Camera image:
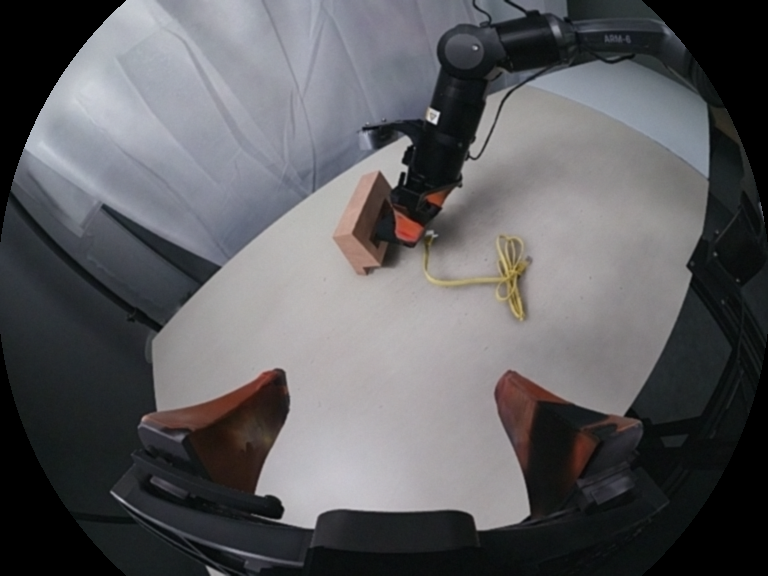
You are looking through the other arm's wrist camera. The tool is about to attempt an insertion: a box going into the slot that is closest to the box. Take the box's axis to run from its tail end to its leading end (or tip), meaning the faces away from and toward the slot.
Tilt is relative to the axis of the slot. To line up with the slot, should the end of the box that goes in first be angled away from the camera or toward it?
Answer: away

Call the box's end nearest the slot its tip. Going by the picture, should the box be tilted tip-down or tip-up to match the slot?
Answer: tip-down

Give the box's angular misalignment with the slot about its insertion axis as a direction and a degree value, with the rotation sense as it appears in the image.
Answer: clockwise 22 deg

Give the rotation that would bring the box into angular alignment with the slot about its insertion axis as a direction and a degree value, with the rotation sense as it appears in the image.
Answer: anticlockwise 22 deg
